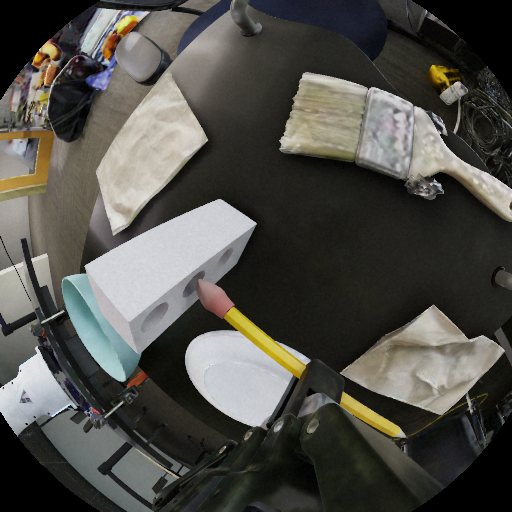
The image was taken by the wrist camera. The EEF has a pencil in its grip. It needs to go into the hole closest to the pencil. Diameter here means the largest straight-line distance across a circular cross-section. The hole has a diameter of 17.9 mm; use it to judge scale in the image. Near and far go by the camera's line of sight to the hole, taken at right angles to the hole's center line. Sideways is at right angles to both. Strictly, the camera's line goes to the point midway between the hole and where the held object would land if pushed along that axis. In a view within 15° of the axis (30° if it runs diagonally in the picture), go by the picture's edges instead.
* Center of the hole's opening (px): (194, 284)
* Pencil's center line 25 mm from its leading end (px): (234, 316)
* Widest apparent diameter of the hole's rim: 34 px
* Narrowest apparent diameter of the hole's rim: 10 px
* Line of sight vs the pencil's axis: 71°
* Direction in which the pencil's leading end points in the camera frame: [-0.76, -0.61, 0.21]
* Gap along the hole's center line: 1.4 mm
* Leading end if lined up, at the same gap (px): (196, 286)
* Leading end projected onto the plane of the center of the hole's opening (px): (195, 281)
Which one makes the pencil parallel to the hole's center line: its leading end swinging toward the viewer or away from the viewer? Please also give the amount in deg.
Toward, 3°
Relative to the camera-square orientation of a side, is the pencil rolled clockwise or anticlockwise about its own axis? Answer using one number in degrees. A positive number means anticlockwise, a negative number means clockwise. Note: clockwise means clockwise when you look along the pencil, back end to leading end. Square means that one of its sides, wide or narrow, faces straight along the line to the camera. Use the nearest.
-34
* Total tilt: 5°
